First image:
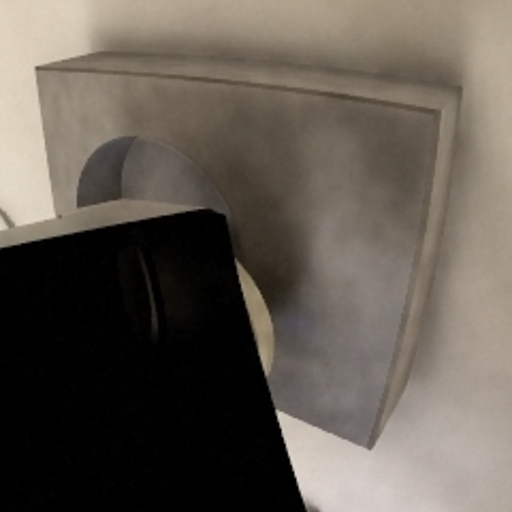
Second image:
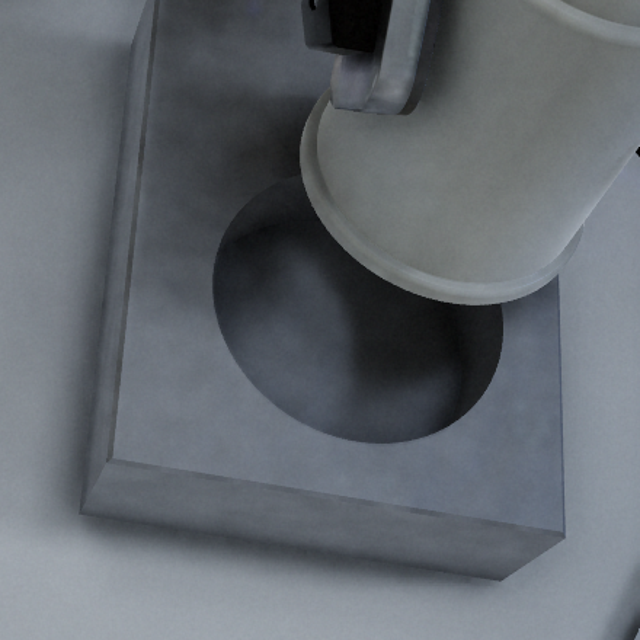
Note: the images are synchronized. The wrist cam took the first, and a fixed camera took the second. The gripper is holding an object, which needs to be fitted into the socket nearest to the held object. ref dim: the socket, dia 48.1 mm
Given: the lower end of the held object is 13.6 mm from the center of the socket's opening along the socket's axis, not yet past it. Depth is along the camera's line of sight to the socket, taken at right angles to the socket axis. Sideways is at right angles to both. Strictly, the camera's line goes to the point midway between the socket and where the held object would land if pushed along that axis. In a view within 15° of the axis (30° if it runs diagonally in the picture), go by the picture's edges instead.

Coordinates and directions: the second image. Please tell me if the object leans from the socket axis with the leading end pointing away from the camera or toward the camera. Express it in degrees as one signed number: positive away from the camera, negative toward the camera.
-6
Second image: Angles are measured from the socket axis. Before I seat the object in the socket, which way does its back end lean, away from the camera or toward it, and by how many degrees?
Away from the camera, by 6 degrees.
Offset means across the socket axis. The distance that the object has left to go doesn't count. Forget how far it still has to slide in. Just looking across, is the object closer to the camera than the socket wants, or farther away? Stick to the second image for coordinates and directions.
farther away
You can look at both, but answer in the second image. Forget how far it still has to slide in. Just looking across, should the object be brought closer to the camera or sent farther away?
closer
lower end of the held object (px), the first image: (169, 318)
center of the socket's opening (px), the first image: (151, 239)
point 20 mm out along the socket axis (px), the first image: (88, 277)
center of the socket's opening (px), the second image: (359, 302)
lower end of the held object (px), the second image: (439, 183)
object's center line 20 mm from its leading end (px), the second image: (493, 97)
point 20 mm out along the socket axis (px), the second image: (406, 240)
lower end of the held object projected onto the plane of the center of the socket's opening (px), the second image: (407, 226)
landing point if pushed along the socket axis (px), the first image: (207, 288)
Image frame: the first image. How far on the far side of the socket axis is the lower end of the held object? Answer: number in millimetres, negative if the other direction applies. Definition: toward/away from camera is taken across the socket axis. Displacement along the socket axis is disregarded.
-6
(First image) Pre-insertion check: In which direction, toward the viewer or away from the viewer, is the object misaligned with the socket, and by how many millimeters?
Toward the viewer, 6 mm
